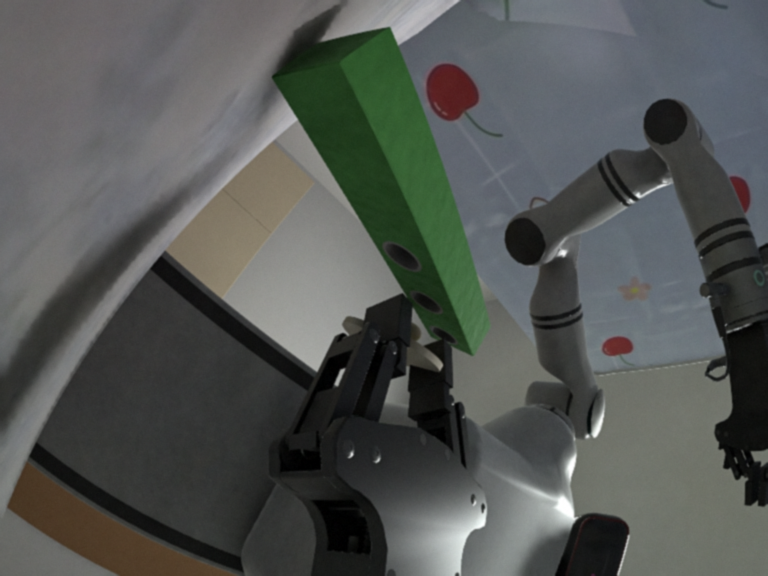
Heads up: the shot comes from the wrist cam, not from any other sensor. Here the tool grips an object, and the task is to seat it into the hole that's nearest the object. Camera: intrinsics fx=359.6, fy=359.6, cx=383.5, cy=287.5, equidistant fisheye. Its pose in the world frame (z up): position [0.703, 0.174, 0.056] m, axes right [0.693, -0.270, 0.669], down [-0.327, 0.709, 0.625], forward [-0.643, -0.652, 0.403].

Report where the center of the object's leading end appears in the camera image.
(411, 323)
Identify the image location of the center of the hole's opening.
(426, 302)
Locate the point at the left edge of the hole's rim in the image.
(412, 293)
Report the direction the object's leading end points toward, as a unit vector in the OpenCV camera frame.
[0.49, -0.79, 0.37]
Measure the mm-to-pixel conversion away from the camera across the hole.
0.7
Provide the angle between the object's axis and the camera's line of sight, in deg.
71°
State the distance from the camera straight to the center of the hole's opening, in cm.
16.3 cm
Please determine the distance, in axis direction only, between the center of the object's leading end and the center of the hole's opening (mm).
12.1 mm
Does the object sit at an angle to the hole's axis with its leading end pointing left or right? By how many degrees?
left, 4°
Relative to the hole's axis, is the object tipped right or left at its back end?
right
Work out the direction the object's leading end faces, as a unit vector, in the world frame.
[0.36, -0.93, -0.02]
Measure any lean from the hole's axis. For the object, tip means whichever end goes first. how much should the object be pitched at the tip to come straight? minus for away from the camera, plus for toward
+4°
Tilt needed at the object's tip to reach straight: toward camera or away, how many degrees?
Toward, 4°
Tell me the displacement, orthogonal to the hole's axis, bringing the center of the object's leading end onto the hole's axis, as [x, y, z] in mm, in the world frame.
[0.0, 0.0, 0.2]
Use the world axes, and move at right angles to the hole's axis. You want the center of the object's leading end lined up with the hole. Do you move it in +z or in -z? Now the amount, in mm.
+z, 0.2 mm
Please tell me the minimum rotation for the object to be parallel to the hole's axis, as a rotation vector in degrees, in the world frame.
[-1, -1, 6]
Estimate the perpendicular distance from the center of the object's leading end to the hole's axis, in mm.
0.2 mm
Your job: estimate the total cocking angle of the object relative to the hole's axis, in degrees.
6°
